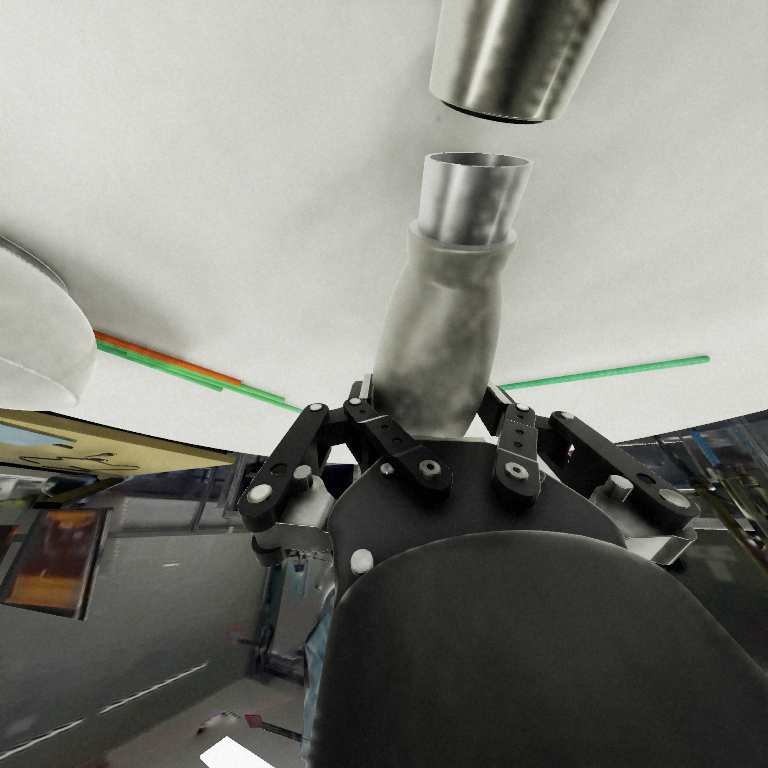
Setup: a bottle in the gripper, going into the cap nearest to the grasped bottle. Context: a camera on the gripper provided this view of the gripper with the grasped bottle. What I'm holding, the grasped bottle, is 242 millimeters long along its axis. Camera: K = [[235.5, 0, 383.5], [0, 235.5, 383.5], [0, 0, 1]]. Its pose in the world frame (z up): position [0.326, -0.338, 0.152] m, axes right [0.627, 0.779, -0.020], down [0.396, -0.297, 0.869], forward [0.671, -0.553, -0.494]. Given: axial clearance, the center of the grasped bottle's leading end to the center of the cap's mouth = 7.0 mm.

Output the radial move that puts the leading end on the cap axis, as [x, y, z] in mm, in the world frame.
[4.3, 4.2, -21.9]
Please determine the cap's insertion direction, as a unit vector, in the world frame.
[-0.73, 0.69, -0.01]
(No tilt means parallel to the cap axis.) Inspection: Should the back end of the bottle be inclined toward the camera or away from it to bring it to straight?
The back end should be inclined 8.7° away from the camera.
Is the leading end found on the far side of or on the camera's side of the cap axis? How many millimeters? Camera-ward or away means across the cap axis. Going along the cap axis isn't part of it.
Camera's side, 23 mm
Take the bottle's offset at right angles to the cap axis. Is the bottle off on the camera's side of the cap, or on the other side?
the camera's side
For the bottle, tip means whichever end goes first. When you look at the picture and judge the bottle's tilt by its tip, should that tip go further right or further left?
The tip should go further right.
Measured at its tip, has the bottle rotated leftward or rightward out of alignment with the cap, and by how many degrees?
Leftward, 6.7°
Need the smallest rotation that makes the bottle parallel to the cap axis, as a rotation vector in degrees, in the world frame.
[7, 7, -4]
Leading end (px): (477, 158)
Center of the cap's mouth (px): (492, 106)
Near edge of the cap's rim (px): (488, 119)
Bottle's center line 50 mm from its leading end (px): (443, 306)
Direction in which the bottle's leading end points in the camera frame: [0.01, -0.65, -0.76]
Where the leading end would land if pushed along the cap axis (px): (488, 125)
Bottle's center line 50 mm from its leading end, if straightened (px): (434, 294)
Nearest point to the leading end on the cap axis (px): (483, 136)
